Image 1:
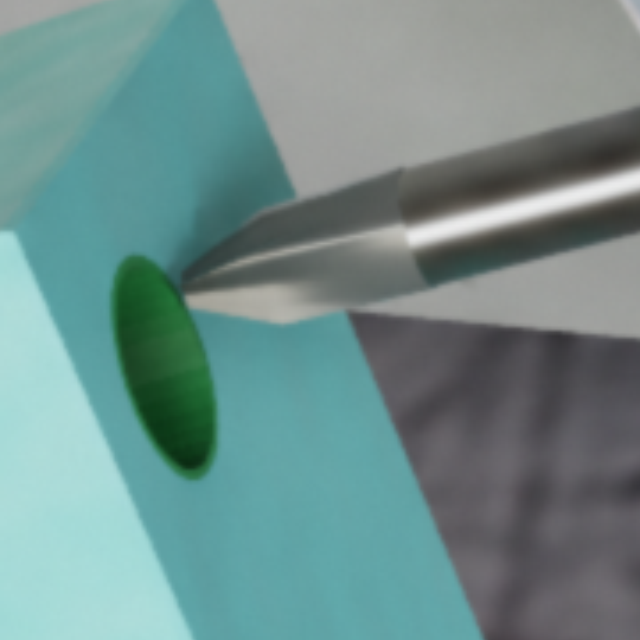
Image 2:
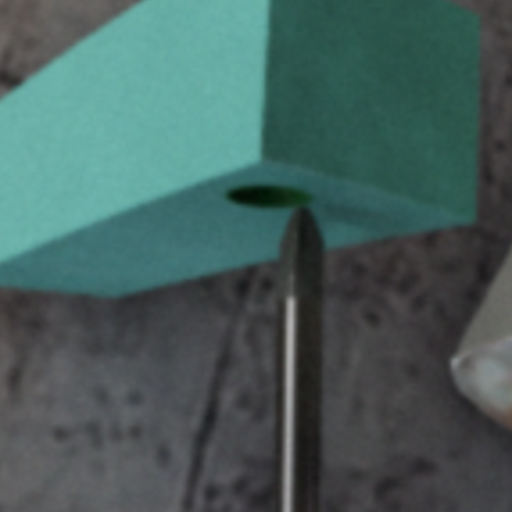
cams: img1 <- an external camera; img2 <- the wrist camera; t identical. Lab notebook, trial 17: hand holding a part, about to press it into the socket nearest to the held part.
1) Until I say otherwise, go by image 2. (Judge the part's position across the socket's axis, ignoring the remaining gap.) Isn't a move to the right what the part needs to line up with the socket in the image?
No
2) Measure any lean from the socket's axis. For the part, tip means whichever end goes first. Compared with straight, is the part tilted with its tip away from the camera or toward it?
It's tilted with its tip toward the camera.
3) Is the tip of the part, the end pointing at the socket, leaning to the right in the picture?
No
